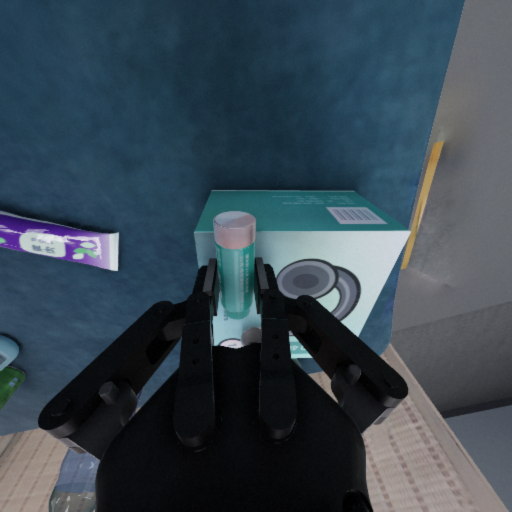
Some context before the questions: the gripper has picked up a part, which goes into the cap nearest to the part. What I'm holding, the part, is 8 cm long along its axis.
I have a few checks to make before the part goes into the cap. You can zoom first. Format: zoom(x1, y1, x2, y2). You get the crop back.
zoom(140, 210, 310, 380)
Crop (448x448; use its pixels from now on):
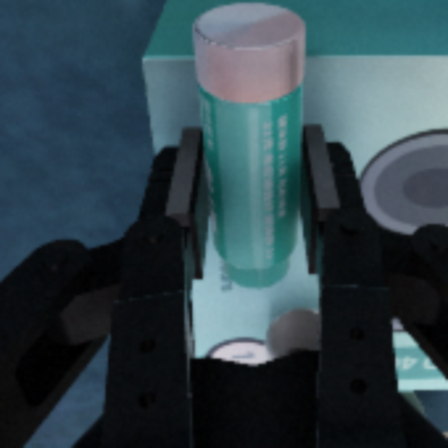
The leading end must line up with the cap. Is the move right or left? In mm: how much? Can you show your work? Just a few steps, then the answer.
Leading end at (257, 261), cap at (302, 336)
Gap along the axis ≈ 36.4 mm
Pushed straight in, it lands at (258, 335)
Its miss has a component of 43.9 px left
Scale that way ≈ 2.9 px/mm
Offset = 43.9 / 2.9 = 15.1 mm
Answer: 15.1 mm right
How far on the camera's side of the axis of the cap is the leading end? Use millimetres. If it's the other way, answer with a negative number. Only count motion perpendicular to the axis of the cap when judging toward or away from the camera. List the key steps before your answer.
Leading end at (257, 261), cap at (302, 336)
Gap along the axis ≈ 36.4 mm
Pushed straight in, it lands at (258, 335)
Its miss has a component of 1.7 px away from the camera
Scale that way ≈ 2.52 px/mm
Offset = 1.7 / 2.52 = 0.7 mm
Answer: -0.7
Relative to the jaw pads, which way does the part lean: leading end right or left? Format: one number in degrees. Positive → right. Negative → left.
0
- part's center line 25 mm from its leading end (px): (255, 201)
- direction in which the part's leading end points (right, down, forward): [-0.03, 0.83, 0.56]
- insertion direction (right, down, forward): [-0.03, 0.84, 0.54]
